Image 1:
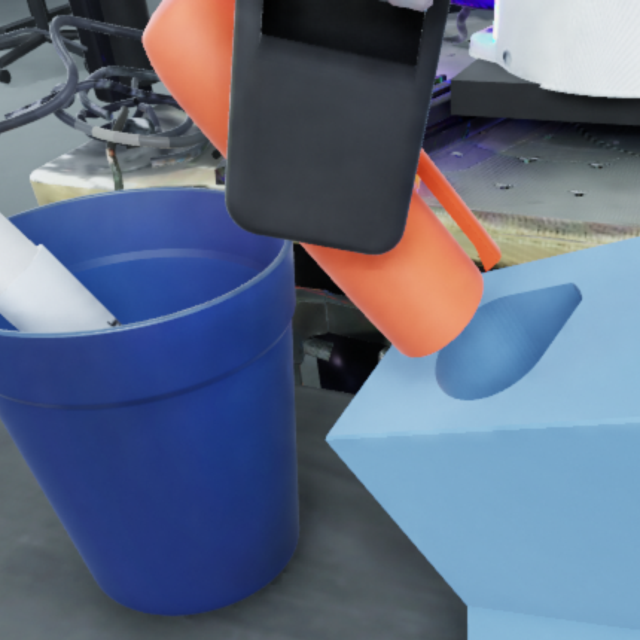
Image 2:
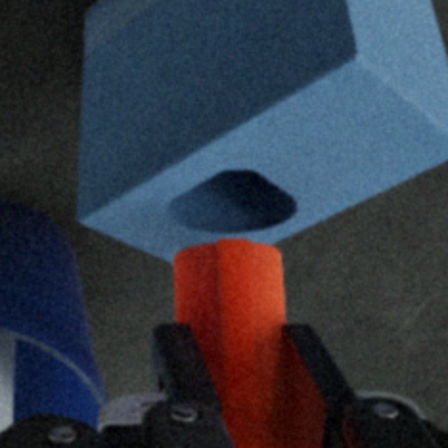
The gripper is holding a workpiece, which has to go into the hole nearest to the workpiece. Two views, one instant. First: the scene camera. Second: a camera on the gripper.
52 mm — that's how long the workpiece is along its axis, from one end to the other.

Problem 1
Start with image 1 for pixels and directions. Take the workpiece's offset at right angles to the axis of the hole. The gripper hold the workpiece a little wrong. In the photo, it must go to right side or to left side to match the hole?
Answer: Right side

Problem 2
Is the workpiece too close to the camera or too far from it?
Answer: Too far

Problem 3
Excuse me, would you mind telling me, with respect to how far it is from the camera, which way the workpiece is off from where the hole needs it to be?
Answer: Too far from the camera

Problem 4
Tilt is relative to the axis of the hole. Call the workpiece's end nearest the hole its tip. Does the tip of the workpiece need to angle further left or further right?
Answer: Further left
